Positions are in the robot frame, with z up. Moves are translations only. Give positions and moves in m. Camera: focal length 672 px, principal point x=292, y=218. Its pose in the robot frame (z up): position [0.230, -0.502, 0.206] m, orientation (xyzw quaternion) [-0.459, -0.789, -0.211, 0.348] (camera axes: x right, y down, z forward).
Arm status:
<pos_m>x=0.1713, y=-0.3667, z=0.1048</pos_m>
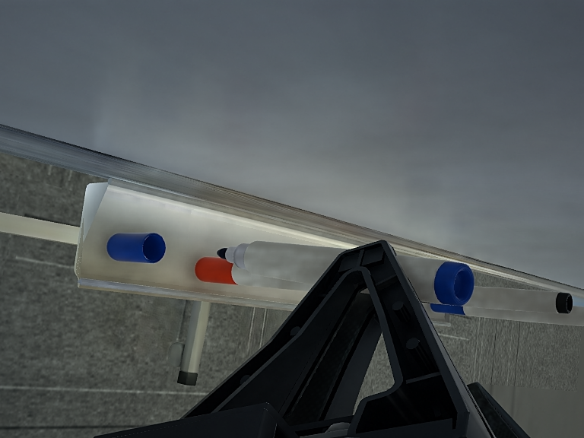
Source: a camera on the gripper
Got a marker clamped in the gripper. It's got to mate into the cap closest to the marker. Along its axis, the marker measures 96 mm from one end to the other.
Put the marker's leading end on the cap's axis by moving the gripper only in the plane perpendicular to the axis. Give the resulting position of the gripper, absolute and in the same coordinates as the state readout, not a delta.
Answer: x=0.1753, y=-0.3757, z=0.1048
